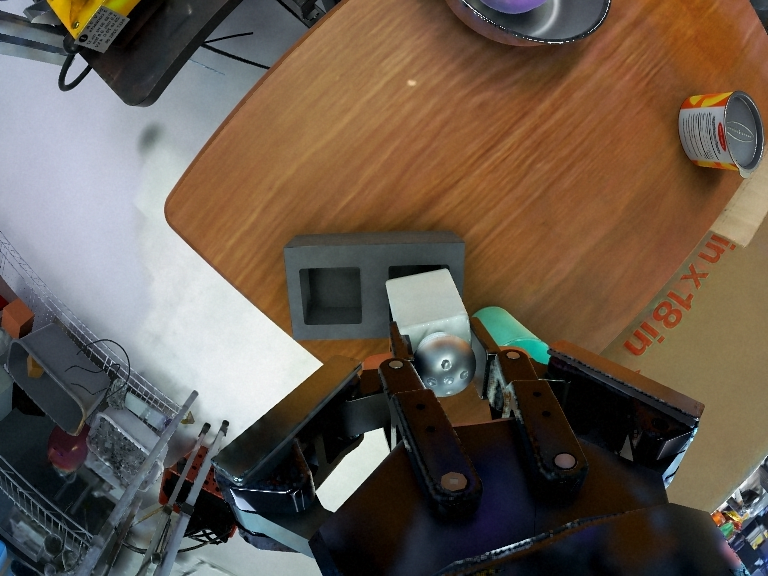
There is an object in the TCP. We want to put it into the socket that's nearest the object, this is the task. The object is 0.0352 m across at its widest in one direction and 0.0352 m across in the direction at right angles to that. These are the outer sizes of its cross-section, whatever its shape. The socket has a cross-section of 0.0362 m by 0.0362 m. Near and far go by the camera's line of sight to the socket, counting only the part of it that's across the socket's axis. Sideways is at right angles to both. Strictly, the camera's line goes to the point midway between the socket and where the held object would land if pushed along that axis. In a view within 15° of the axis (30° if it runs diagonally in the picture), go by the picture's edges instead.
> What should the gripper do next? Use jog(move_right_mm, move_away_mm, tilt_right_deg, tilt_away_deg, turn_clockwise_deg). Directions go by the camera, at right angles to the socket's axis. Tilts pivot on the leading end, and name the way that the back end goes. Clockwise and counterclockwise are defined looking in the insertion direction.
jog(0.2, 0.2, 0, 0, 10)
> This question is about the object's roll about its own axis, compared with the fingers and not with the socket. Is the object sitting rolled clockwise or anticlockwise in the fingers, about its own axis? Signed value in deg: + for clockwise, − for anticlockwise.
-9.7
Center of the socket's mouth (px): [419, 294]
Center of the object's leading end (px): [421, 303]
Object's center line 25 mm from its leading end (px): [428, 321]
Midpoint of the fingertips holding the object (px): [433, 338]
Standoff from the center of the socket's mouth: 1.6 cm
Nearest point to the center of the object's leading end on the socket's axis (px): [422, 303]
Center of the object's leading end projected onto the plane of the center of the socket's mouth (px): [418, 294]
